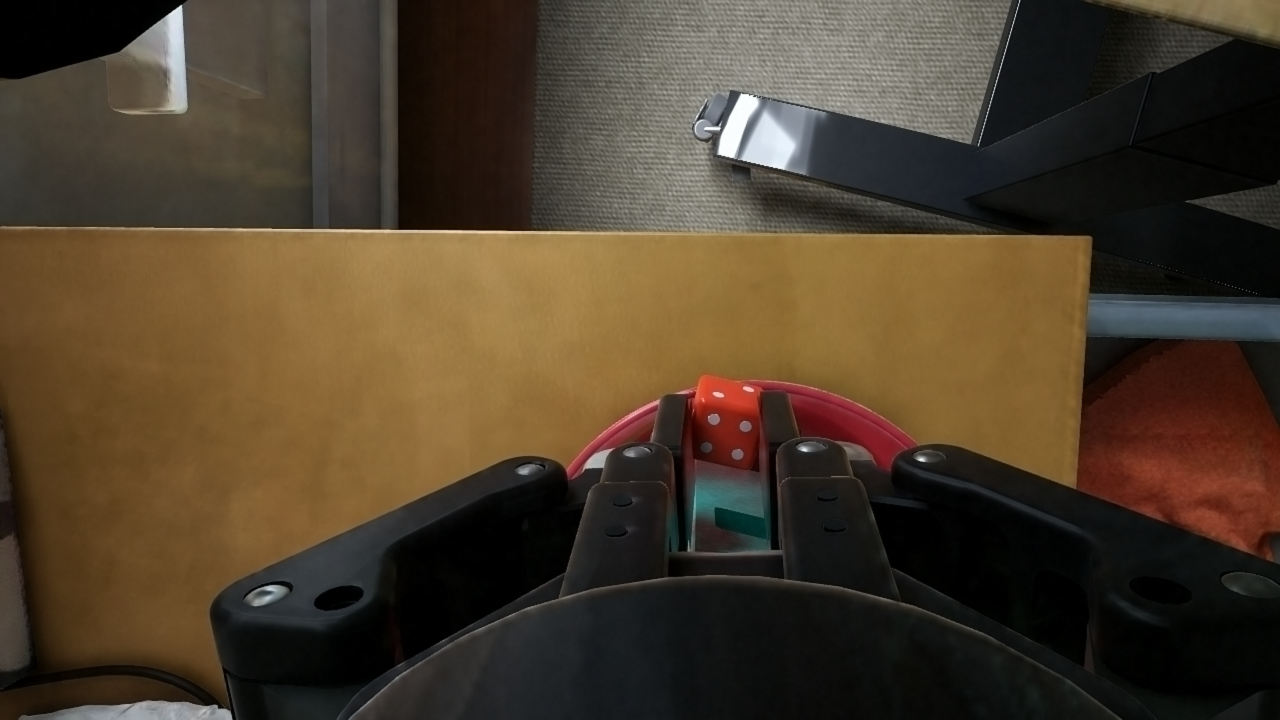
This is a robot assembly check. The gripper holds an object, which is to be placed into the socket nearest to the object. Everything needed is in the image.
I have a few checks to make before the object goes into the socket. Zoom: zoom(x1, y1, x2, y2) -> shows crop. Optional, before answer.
zoom(520, 290, 850, 620)
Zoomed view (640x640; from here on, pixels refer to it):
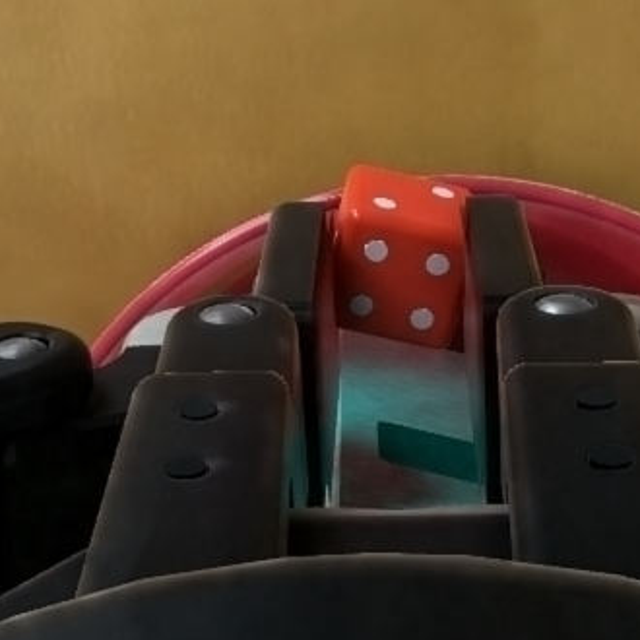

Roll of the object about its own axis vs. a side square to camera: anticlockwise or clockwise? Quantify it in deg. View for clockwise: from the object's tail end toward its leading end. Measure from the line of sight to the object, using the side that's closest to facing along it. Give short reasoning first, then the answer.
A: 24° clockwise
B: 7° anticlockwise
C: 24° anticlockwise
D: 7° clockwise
Across its leading end, its midline runs from (320, 298) to (445, 326)
Square to the camera, that would run from (321, 294) to (445, 330)
So it's rolled about 7° anticlockwise
=> B

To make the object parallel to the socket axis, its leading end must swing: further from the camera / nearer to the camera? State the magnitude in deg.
Nearer, 15°

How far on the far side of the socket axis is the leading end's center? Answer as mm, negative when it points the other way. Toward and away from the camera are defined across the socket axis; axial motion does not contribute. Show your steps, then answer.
Leading end at (382, 312), socket at (446, 455)
Gap along the axis ≈ 15.7 mm
Pushed straight in, it lands at (352, 437)
Its miss has a component of 7.6 px nearer to the camera
Scale that way ≈ 2.28 px/mm
Offset = 7.6 / 2.28 = 3.3 mm
=> -3.3

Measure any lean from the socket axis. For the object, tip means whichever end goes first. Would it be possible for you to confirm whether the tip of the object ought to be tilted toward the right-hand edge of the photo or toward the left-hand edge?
It ought to be tilted toward the right-hand edge.

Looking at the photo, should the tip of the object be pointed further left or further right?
It should be pointed further right.
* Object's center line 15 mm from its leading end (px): (414, 199)
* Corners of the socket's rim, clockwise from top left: (376, 419), (509, 451), (524, 495), (378, 460)
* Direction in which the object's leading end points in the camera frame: [-0.20, 0.91, 0.37]
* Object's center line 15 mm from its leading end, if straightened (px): (412, 190)
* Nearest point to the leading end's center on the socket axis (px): (477, 331)
